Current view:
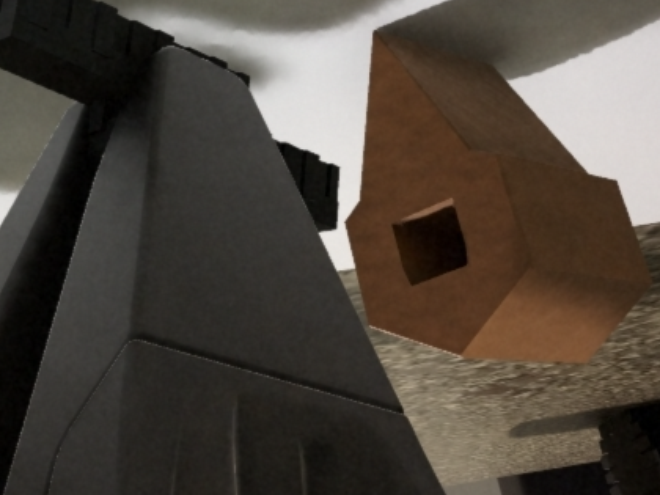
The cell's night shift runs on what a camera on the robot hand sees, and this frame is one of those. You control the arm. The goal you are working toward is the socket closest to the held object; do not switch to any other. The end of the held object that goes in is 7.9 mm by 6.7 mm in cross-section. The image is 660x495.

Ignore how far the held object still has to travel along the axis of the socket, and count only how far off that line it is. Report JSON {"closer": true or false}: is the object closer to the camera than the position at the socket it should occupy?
{"closer": true}
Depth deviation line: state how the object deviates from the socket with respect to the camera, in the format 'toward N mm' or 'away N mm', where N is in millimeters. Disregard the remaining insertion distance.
toward 0.6 mm
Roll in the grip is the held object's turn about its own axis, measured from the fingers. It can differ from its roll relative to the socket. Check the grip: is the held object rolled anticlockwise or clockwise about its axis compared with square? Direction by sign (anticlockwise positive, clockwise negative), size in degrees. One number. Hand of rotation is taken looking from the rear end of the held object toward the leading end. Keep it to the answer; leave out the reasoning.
-11
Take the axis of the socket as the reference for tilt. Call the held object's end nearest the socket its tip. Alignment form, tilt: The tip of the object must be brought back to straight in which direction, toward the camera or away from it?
The tip must be brought back 4° away from the camera.
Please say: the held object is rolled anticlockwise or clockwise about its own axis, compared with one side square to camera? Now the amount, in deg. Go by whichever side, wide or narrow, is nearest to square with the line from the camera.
anticlockwise, 25°
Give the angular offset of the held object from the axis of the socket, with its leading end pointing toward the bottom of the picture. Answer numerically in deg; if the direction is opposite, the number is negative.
11
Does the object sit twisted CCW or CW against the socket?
It sits twisted 13° CW.
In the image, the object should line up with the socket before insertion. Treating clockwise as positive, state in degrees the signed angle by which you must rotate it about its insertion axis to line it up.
-13°
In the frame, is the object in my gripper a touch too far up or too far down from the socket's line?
up
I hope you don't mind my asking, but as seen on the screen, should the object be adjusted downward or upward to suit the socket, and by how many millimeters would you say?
Downward, 2.5 mm
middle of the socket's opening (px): (429, 243)
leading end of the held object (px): (316, 203)
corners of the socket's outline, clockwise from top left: (391, 223), (452, 197), (470, 263), (407, 287)
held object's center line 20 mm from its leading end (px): (174, 142)
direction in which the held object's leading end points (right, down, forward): [0.77, 0.36, 0.53]
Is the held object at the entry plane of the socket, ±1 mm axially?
no
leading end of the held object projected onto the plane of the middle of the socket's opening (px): (436, 222)
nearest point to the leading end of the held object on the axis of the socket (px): (308, 226)
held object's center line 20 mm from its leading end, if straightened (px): (174, 181)
